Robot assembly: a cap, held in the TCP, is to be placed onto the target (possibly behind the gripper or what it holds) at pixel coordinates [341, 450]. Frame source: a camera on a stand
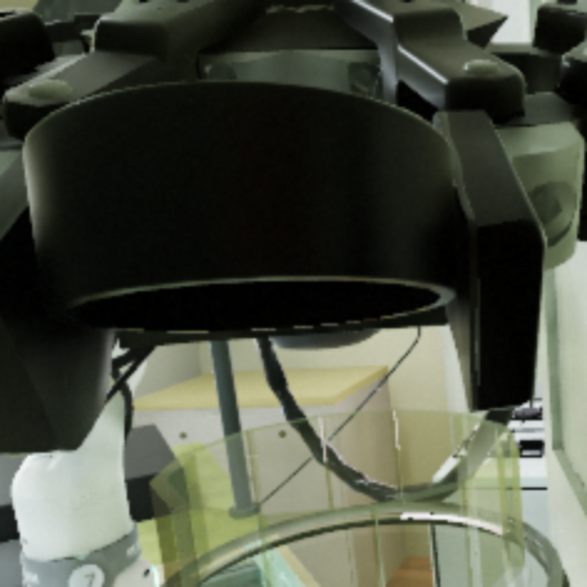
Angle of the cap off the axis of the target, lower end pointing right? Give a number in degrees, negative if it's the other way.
-3.5
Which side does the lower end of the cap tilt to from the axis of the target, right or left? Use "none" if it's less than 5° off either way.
none
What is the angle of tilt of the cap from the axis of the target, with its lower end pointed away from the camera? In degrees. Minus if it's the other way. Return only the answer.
-11.7
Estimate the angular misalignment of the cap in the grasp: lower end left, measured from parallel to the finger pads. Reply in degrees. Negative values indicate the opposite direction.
0.8
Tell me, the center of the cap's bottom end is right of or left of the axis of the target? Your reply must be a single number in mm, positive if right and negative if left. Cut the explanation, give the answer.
-5.3
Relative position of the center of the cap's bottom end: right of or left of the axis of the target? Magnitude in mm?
5.3 mm left
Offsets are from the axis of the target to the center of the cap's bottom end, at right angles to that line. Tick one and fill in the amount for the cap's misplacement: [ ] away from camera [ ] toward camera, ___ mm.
Away from camera, 8.4 mm
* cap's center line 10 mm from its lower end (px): [259, 213]
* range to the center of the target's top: 7.1 cm
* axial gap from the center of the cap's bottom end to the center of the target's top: 12.8 mm
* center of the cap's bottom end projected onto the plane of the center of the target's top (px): [283, 436]
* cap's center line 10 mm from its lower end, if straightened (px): [252, 210]
